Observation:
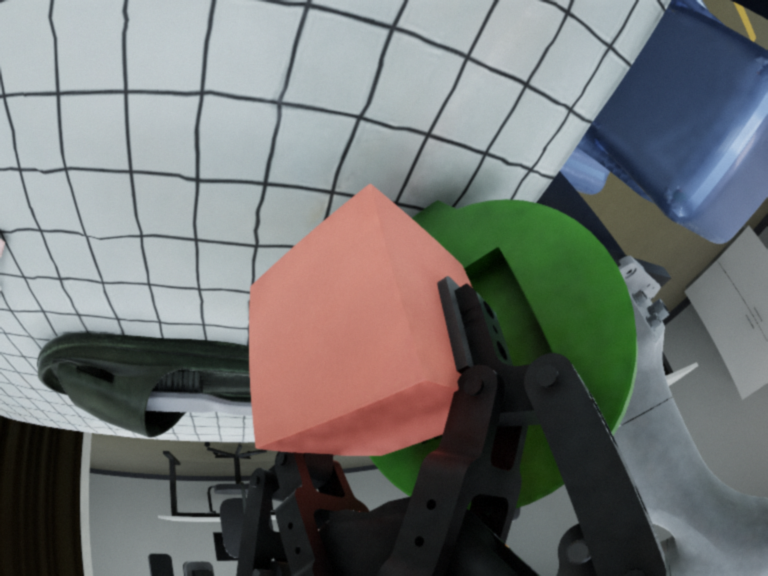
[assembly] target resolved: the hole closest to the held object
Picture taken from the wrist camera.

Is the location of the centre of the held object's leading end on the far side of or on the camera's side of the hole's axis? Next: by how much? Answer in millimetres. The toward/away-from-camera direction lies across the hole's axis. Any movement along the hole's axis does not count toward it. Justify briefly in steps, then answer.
Leading end at [424, 361], hole at [463, 344]
Gap along the axis ≈ 13.7 mm
Pushed straight in, it lands at [440, 366]
Its miss has a component of 14.0 px away from the camera
Scale that way ≈ 1.76 px/mm
Offset = 14.0 / 1.76 = 8.0 mm
Answer: far side, 8.0 mm
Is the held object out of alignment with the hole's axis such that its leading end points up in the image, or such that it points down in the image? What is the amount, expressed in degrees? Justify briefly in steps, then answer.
Leading end at [424, 361]
50 mm back along its center line: [347, 333]
If it were straight, that would be at [344, 334]
The difference has a component of 1.9 px up in the image
At about 2.84 px/mm, that's 1.9 / 2.84 = 0.7 mm
Its back end leans asin(0.7 / 50) = 1° that way, so its leading end points down in the image
Answer: down, 1°
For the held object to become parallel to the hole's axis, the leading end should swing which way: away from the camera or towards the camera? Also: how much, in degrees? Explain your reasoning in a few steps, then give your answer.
Leading end at [424, 361]
50 mm back along its center line: [347, 333]
If it were straight, that would be at [344, 334]
The difference has a component of 2.3 px towards the camera
At about 1.86 px/mm, that's 2.3 / 1.86 = 1.2 mm
Its back end leans asin(1.2 / 50) = 1° that way, so its leading end points away from the camera
Answer: towards, 1°
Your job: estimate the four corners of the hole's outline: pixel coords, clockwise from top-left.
[389, 316], [499, 245], [565, 381], [422, 444]
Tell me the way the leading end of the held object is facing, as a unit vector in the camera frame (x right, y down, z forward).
[0.62, 0.35, 0.70]
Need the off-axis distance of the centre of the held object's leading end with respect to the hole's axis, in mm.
15.9 mm
